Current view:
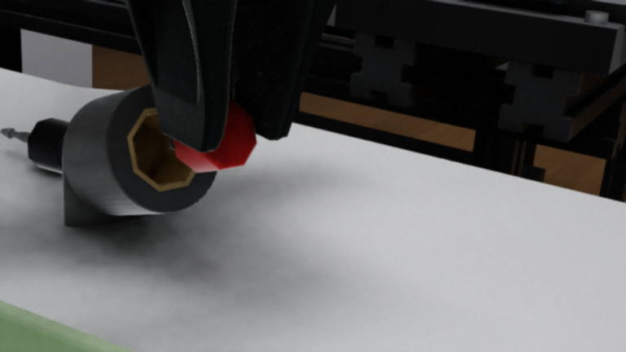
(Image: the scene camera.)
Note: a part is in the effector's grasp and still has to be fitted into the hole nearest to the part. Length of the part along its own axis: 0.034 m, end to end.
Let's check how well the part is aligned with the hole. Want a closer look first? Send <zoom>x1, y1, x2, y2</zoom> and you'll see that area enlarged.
<zoom>50, 20, 270, 240</zoom>
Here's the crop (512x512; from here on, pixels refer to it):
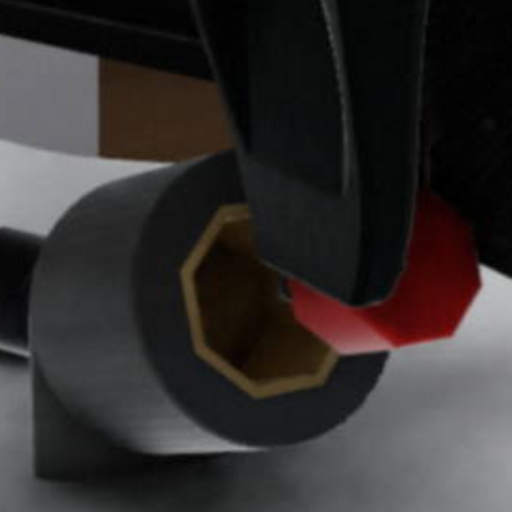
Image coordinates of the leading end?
(278, 289)
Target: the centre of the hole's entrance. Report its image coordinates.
(272, 296)
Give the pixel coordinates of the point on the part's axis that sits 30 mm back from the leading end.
(396, 269)
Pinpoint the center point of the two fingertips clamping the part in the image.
(408, 294)
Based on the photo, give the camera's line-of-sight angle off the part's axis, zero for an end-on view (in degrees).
26°
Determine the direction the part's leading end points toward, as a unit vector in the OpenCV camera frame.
[-0.57, 0.04, 0.82]
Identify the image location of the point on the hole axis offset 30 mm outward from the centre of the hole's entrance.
(411, 275)
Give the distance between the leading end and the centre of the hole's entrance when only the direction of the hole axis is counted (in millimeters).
2 mm
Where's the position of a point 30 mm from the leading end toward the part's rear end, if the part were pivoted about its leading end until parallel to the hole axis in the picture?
(419, 267)
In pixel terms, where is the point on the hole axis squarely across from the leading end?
(282, 295)
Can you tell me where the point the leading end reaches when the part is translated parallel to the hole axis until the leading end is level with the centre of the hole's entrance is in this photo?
(268, 291)
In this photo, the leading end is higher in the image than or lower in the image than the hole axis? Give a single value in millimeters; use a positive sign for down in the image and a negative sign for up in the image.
-1
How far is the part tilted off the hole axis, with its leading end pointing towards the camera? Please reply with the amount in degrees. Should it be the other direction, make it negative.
-6
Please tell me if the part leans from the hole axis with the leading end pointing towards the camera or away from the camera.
Away
